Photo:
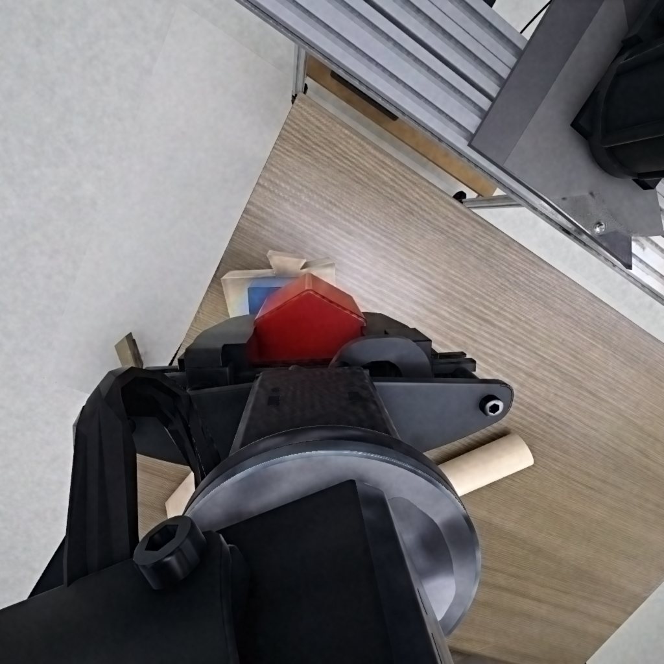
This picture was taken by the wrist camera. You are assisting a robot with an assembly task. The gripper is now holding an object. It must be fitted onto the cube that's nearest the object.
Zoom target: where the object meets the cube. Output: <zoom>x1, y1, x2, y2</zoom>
<zoom>210, 200, 420, 410</zoom>
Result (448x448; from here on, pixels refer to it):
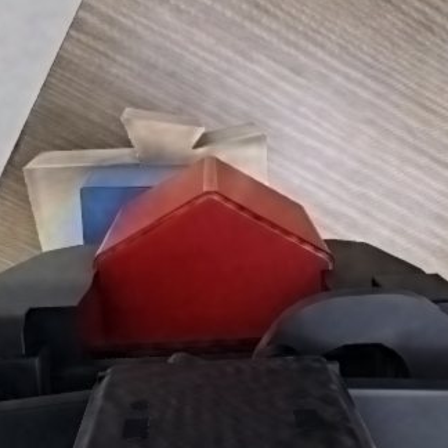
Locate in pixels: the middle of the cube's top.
[152, 254]
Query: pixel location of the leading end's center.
[212, 257]
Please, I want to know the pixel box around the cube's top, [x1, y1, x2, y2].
[78, 184, 221, 322]
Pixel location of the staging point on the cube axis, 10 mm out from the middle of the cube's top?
[152, 267]
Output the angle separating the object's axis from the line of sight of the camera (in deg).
16 degrees
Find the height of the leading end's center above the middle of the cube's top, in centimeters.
0.4 cm
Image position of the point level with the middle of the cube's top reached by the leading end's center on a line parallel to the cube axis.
[210, 252]
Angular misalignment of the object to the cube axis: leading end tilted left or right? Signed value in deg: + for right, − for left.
3
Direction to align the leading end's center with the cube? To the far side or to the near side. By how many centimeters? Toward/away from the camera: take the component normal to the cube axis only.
Near side, 0.1 cm
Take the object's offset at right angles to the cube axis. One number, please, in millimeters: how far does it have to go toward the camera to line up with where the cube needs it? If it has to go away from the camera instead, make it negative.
+1 mm
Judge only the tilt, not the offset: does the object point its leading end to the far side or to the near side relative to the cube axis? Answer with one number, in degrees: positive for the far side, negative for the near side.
1
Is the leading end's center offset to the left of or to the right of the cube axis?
Right
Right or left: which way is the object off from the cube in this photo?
It's off to the right.
